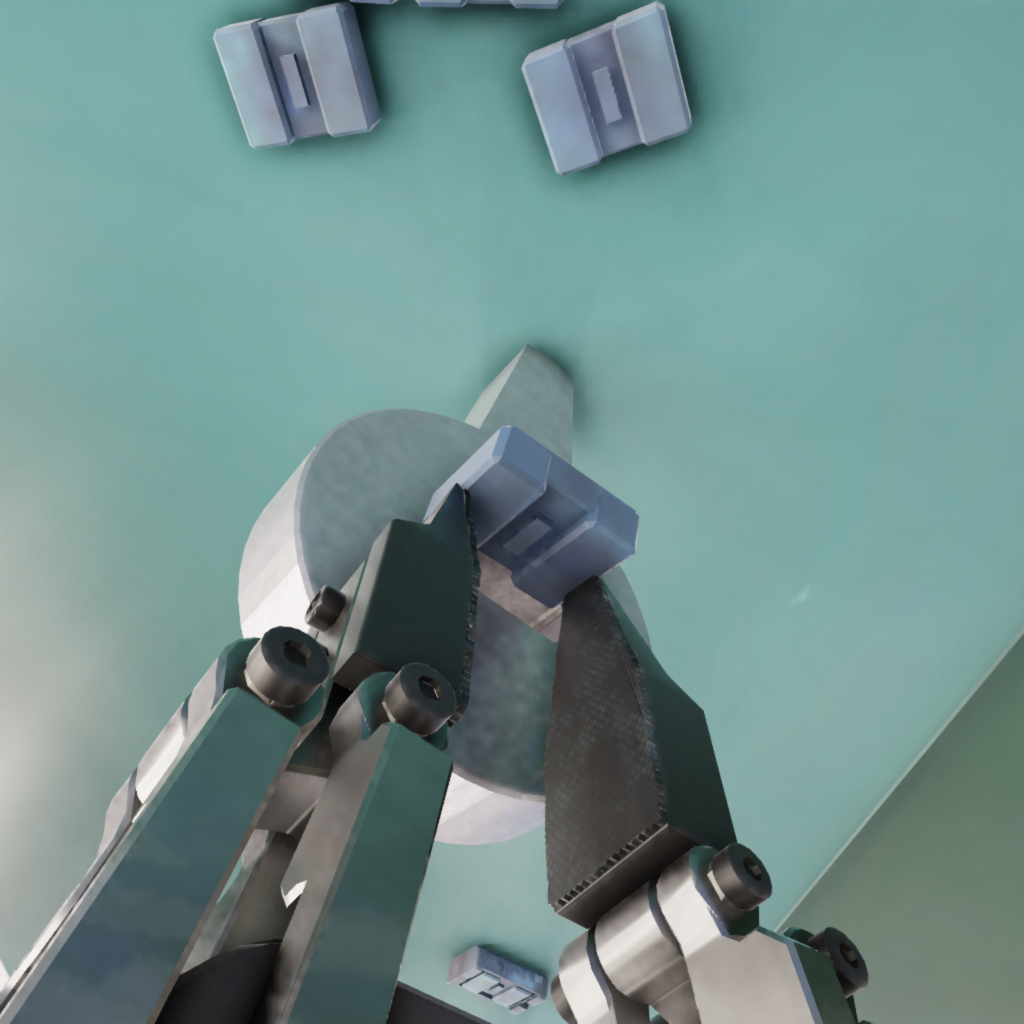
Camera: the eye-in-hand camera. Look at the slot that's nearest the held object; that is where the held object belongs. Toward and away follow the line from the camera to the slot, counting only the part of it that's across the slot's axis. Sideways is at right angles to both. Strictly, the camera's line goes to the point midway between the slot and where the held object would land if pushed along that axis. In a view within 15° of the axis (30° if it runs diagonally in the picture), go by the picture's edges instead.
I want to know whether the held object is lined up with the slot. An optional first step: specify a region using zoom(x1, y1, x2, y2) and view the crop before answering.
zoom(290, 390, 640, 740)
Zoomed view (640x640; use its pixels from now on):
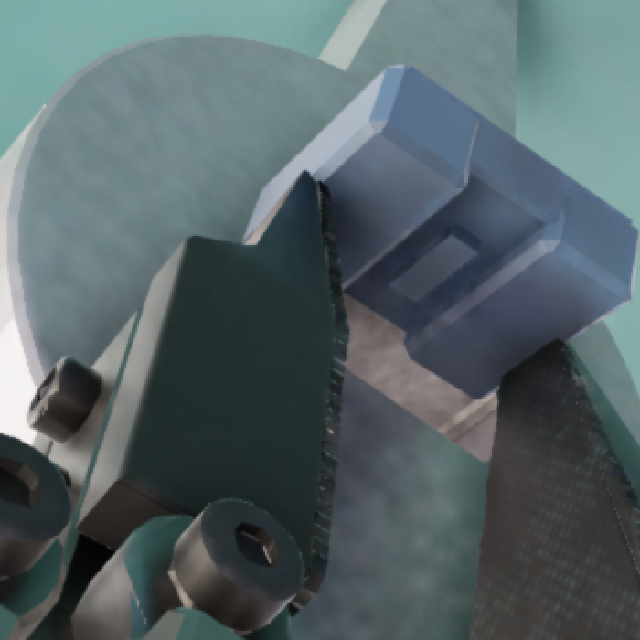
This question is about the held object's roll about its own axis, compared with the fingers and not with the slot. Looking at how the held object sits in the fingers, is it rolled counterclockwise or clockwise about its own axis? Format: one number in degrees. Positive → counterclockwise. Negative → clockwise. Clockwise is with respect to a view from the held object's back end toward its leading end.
1
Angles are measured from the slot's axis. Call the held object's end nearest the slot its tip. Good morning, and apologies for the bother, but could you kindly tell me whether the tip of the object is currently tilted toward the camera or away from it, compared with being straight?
Away
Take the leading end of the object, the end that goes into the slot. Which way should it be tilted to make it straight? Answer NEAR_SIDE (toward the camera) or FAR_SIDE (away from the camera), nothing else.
NEAR_SIDE
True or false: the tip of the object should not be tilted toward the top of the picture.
True
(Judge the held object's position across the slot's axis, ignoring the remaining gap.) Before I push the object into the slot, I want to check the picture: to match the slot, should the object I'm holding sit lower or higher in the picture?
lower
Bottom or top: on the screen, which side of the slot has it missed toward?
top
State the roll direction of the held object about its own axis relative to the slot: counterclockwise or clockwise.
Counterclockwise
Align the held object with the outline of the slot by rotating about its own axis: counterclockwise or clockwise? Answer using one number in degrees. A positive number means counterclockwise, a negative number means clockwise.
-2
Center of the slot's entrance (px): [381, 350]
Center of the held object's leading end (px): [370, 296]
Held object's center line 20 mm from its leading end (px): [492, 197]
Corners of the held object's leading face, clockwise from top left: [261, 183], [495, 335], [478, 408], [232, 254]
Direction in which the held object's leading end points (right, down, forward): [-0.57, 0.48, 0.67]
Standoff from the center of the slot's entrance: 3.0 mm
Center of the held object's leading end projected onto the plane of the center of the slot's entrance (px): [352, 312]
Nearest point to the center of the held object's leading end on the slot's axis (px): [400, 334]
